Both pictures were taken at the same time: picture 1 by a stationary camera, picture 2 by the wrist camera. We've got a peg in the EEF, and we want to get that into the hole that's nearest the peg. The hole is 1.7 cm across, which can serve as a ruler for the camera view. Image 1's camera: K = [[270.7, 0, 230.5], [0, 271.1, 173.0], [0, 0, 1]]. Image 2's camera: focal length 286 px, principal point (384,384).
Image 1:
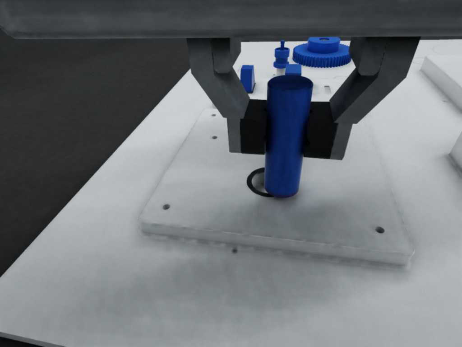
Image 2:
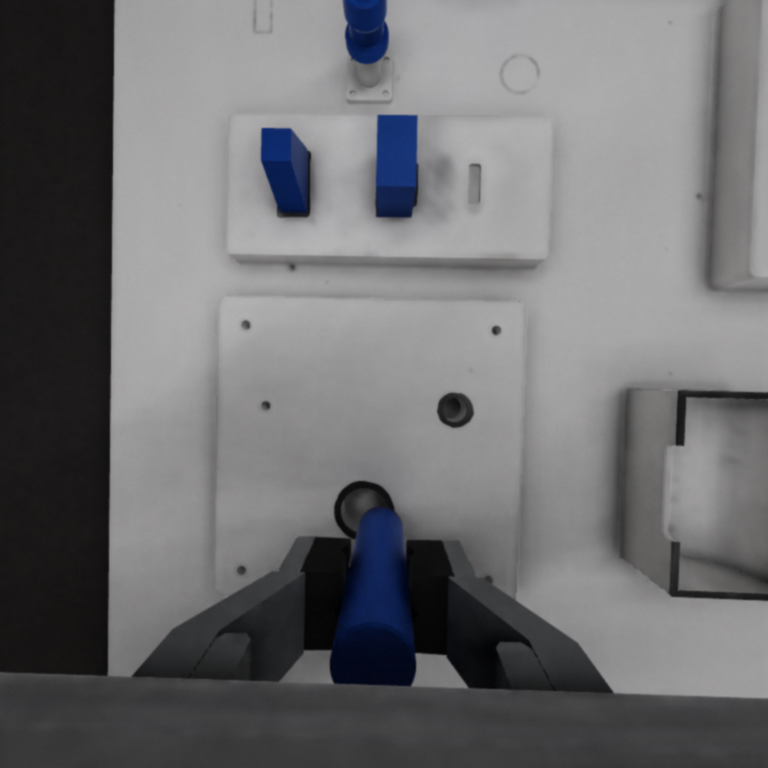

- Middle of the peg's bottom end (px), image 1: (281,186)
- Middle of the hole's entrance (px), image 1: (269,181)
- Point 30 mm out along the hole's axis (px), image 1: (271,127)
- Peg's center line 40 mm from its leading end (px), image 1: (288,107)
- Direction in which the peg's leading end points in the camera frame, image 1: [0.05, 0.78, 0.62]
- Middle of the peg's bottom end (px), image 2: (380,528)
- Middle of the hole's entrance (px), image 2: (364,511)
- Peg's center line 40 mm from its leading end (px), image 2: (376,620)
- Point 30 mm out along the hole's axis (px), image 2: (354,564)
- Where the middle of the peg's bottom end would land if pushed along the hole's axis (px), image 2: (380,525)
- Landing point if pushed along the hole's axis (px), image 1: (281,189)

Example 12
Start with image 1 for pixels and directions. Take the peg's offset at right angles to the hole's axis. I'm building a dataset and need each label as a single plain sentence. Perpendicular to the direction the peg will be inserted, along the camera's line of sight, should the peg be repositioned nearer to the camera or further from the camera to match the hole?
It should be repositioned further from the camera.
